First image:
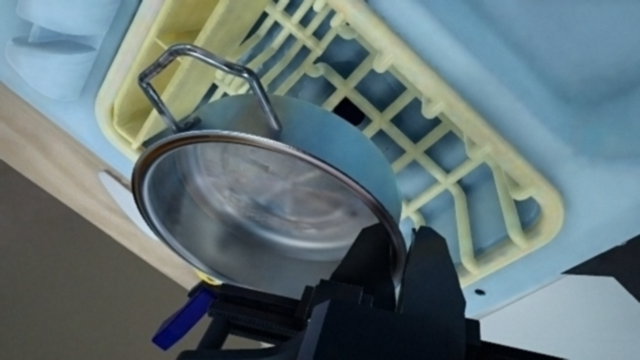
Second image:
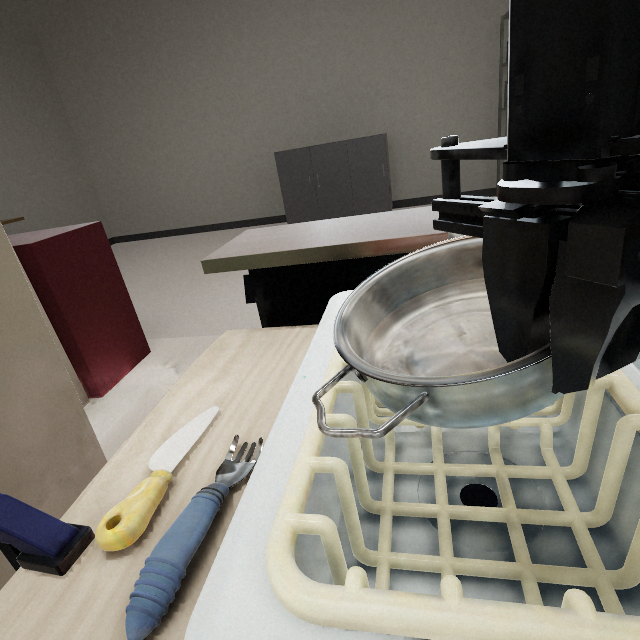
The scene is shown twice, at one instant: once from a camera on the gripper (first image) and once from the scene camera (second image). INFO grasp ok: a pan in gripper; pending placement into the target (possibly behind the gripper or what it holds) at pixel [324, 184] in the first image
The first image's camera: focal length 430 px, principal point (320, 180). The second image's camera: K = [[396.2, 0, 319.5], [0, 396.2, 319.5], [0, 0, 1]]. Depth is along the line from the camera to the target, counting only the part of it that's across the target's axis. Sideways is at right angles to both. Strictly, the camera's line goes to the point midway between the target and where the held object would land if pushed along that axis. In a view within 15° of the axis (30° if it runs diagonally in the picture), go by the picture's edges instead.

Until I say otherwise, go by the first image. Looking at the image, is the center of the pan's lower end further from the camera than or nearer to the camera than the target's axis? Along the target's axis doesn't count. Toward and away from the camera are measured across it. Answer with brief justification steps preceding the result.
The first image: leading end at (289, 180), target at (324, 184)
The second image: leading end at (467, 350), target at (466, 406)
Let g be the gap along the axis, d the offset away from the first image's camera, and s the offset to the right in the first image
s ≈ -13.8 mm
In the first image it looks 4.5 mm out along the axis: 0.58 g + 0.81 d + 0.05 s = 4.5
In the second image it looks 23.6 mm out along the axis: 0.79 g - 0.23 d - 0.56 s = 23.6
Solving: g = 18.2 mm, d = -6.6 mm
So: nearer

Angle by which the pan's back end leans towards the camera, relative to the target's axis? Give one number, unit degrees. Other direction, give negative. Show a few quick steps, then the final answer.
Leading end at (289, 180)
20 mm back along its center line: (273, 219)
If it were straight, that would be at (272, 209)
The difference has a component of 9.7 px further from the camera
At about 2.02 px/mm, that's 9.7 / 2.02 = 4.8 mm
Its back end leans asin(4.8 / 20) = 14° that way, so its leading end points nearer to the camera
So: -14

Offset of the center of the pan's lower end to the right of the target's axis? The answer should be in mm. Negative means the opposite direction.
-13.8

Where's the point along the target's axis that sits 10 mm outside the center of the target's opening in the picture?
(319, 196)

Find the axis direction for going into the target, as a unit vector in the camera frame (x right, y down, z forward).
[0.25, -0.52, 0.81]

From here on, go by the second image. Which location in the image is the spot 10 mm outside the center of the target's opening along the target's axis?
(465, 386)

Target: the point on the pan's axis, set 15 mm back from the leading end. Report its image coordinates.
(460, 322)

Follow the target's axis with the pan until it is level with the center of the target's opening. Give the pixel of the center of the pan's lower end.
(467, 385)

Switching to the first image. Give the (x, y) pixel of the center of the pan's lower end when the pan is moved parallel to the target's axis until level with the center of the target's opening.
(302, 159)
